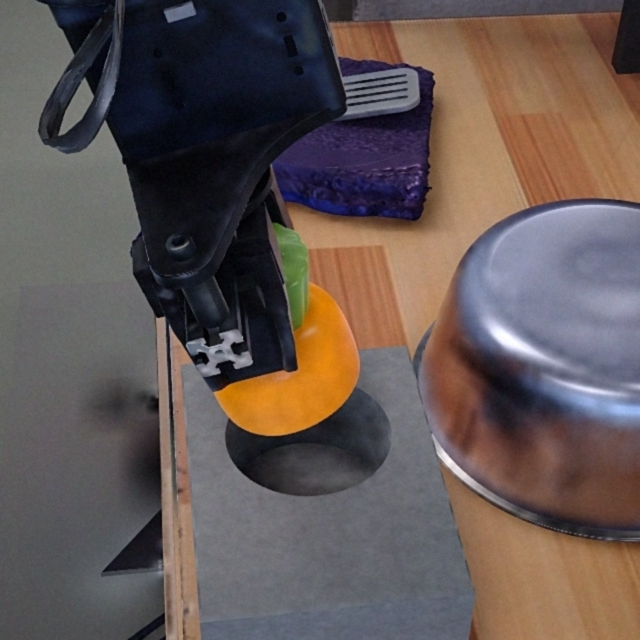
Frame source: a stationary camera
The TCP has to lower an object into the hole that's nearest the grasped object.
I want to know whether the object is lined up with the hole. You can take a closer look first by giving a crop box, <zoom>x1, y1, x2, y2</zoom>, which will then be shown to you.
<zoom>100, 250, 450, 600</zoom>
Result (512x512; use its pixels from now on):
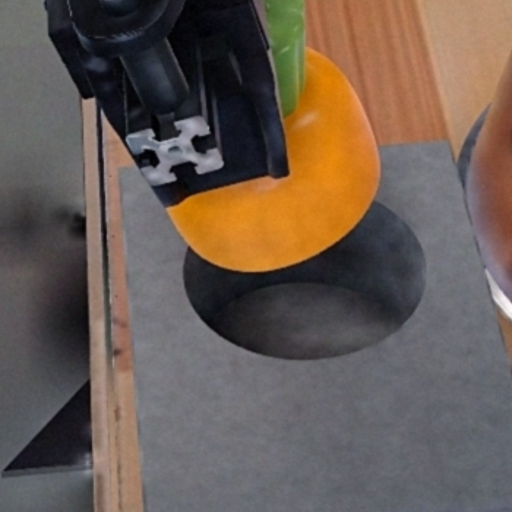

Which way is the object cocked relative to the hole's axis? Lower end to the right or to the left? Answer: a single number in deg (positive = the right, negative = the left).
16

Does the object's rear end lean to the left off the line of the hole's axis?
yes

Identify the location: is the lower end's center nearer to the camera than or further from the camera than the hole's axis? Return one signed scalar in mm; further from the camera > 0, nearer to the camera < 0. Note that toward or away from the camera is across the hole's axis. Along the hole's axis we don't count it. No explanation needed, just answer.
5.4

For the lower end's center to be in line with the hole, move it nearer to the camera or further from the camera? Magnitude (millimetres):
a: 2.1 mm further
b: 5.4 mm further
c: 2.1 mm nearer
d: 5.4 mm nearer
d

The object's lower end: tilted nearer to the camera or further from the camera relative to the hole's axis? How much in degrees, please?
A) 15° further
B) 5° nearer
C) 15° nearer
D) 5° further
D

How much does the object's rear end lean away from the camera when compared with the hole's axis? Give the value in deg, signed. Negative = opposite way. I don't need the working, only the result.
-5

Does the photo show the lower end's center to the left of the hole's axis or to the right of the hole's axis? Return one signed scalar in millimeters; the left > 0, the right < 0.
4.7

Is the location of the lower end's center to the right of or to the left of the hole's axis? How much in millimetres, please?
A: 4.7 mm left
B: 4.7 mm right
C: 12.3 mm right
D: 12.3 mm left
A
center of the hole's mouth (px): [305, 268]
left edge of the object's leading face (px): [177, 208]
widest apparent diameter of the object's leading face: 212 px
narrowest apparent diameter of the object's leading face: 151 px
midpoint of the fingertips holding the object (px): [231, 99]
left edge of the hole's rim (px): [182, 268]
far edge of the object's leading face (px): [277, 113]
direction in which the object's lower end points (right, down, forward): [0.26, 0.67, 0.70]
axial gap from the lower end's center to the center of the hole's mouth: 14.3 mm
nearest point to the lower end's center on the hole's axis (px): [305, 211]
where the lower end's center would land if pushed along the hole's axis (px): [279, 246]
